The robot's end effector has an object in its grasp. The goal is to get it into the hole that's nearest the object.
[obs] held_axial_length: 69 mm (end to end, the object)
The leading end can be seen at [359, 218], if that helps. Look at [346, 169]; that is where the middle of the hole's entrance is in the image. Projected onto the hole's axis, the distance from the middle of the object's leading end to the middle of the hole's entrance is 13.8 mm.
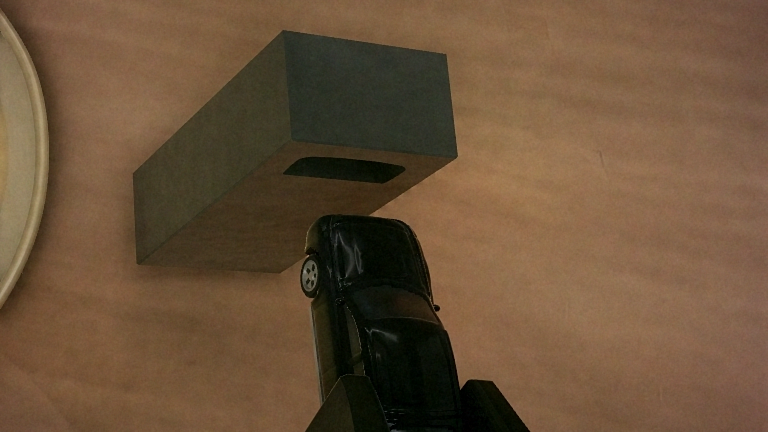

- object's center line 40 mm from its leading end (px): [383, 384]
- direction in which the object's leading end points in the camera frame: [-0.13, -0.91, 0.38]
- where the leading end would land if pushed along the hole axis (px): [354, 161]
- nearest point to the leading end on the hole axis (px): [351, 225]
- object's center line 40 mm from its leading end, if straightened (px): [375, 389]
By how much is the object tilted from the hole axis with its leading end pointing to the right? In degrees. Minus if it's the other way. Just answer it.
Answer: -3
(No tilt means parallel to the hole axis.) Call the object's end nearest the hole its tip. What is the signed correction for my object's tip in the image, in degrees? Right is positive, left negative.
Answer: 3°
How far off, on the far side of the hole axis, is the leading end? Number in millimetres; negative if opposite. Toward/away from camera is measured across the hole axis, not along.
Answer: -4.8
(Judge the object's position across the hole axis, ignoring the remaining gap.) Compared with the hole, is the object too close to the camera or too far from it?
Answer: Too close
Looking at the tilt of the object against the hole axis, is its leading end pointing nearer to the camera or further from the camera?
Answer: further
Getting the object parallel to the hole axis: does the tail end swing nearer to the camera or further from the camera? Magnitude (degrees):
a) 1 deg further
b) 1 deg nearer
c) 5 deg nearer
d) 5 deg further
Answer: d
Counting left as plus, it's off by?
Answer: -2.0 mm
